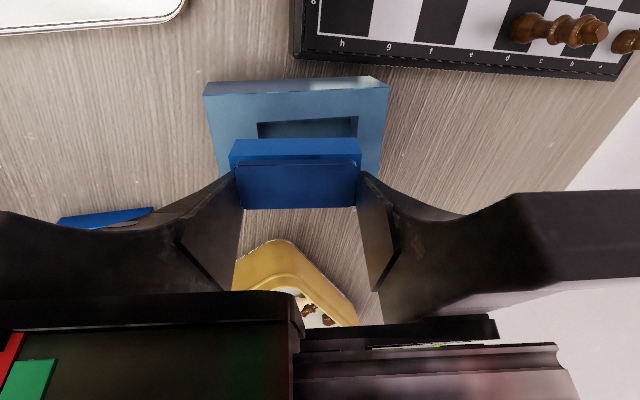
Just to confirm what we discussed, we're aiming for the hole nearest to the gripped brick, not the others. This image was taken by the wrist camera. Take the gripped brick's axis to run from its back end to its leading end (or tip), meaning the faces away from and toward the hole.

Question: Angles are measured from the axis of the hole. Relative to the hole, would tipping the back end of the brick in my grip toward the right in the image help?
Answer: Yes

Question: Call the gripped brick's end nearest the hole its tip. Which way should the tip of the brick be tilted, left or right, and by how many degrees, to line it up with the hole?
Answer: Left, 11 degrees

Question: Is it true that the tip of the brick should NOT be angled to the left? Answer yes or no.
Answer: no

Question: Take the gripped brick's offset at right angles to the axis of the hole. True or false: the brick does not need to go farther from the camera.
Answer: False

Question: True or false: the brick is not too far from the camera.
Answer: True

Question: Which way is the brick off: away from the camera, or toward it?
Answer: toward

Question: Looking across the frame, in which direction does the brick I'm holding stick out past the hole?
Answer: To the left.

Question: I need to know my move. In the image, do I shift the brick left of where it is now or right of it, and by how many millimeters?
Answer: Right of it, 11.7 mm

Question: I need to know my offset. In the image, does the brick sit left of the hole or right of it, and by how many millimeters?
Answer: Left of it, 11.7 mm
